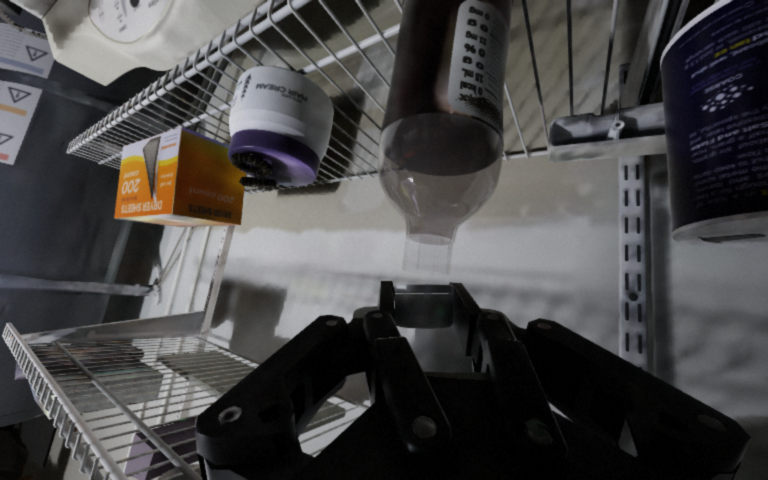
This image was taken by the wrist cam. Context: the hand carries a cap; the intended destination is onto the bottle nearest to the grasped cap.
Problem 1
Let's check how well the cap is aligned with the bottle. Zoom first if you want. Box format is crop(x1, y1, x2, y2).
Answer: crop(390, 240, 490, 340)
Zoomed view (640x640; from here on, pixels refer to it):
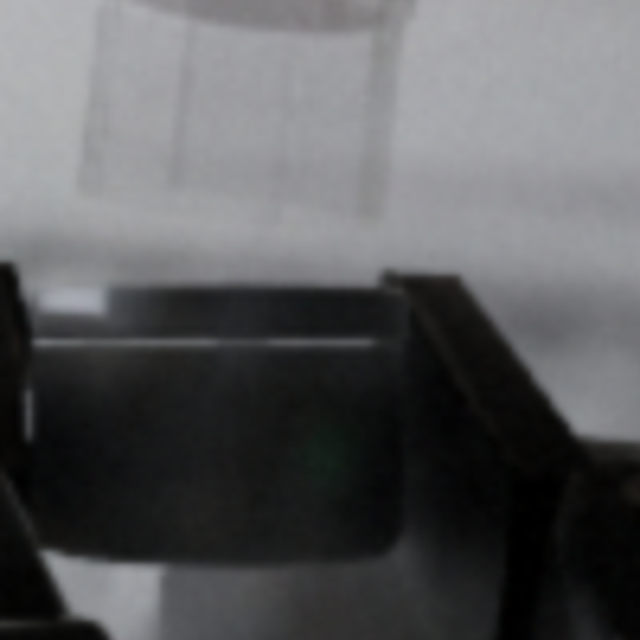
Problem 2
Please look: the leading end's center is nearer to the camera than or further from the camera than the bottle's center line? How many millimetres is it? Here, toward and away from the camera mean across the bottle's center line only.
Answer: Hard to tell from this view: somewhere between 7.0 mm nearer and 17.0 mm further. I'd look again from closer, or from another side.
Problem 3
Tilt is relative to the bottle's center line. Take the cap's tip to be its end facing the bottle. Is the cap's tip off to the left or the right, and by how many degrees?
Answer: The left, 8°
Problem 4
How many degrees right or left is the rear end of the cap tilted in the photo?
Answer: 8° right.
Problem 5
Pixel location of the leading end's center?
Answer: [214, 291]
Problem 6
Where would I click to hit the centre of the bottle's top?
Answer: [226, 211]
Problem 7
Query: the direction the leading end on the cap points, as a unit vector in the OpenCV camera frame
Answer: [0.01, -0.98, 0.19]
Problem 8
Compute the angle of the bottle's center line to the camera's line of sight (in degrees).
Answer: 85
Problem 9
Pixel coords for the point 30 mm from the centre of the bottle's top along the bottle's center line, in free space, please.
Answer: [183, 581]
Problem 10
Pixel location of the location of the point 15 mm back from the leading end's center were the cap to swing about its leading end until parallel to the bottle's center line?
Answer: [193, 476]
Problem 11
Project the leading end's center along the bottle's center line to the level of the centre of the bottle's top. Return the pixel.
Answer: [224, 210]
